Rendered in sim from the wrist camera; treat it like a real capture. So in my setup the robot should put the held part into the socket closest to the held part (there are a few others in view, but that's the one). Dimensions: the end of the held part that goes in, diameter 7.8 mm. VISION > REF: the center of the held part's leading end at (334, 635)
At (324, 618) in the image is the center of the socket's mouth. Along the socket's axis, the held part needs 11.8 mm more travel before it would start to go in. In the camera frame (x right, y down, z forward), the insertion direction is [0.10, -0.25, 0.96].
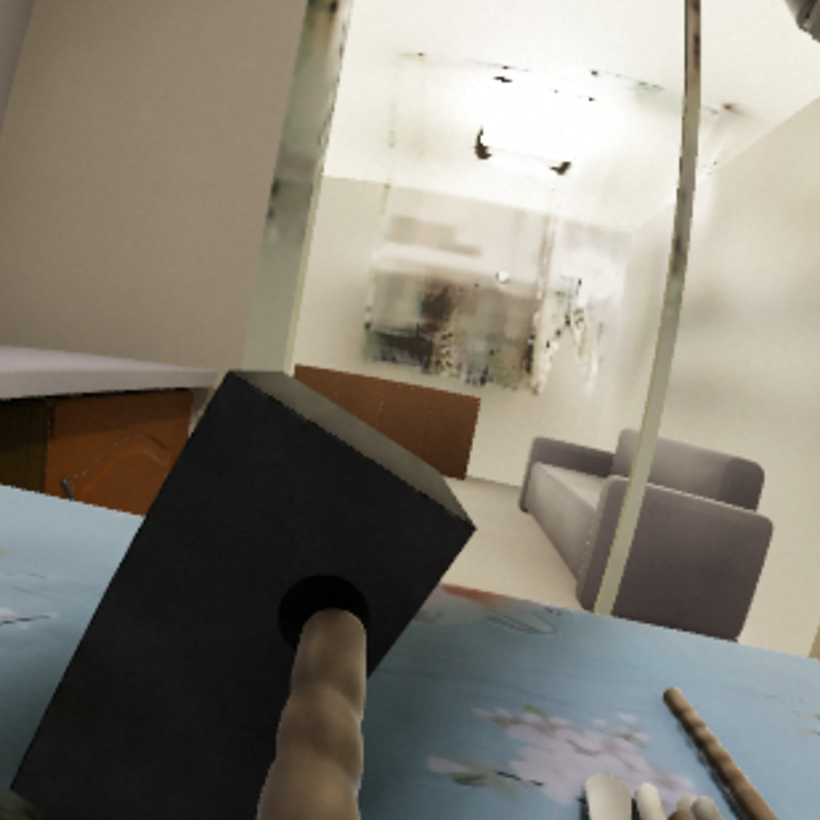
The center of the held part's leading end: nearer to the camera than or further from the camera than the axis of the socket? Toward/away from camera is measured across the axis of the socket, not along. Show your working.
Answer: Leading end at (334, 635), socket at (324, 618)
Gap along the axis ≈ 11.8 mm
Pushed straight in, it lands at (338, 602)
Its miss has a component of 18.6 px nearer to the camera
Scale that way ≈ 6.72 px/mm
Offset = 18.6 / 6.72 = 2.8 mm
Final answer: nearer
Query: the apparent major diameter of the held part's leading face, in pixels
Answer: 64
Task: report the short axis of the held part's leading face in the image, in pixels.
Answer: 58
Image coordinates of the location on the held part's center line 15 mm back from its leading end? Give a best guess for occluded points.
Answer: (326, 694)
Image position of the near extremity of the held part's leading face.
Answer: (339, 606)
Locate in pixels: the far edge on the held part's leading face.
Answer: (328, 664)
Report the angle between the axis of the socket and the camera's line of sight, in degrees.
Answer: 22
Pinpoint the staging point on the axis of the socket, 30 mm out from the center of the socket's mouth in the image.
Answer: (301, 729)
